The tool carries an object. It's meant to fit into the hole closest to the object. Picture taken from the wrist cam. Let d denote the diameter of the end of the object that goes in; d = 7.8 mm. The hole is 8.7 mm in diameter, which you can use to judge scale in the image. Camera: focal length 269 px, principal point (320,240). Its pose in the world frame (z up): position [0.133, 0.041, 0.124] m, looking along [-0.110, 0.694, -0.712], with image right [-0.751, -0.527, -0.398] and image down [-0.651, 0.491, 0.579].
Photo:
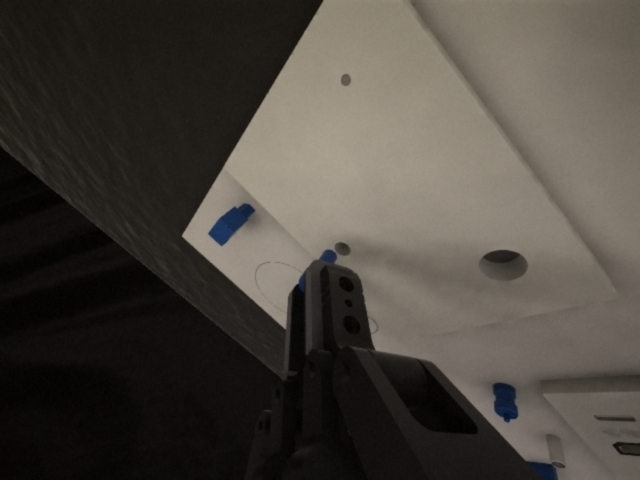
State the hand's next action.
Swing the object's back end 11° away from the viewer, pivoting on its leading end. Shift the object 3.9 mm to the right. Then slide it straight in.
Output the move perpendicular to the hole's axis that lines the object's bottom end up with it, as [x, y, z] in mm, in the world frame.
[-3.9, -0.5, 0.0]
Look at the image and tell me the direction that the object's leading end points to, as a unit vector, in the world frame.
[-0.05, 0.18, -0.98]
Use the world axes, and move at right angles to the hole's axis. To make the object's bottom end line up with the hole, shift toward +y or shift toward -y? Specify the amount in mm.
0.5 mm -y
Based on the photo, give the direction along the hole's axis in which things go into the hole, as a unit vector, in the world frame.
[0.00, 0.00, -1.00]
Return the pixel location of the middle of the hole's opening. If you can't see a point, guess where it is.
(342,249)
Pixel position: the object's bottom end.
(330,255)
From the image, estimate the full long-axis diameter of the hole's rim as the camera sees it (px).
17
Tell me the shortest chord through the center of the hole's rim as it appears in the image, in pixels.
12
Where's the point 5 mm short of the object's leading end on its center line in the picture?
(327,260)
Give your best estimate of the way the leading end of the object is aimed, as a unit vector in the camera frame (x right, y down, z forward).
[0.33, -0.45, 0.83]
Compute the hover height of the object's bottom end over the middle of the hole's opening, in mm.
9.1
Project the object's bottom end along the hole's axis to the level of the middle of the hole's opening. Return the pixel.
(336,245)
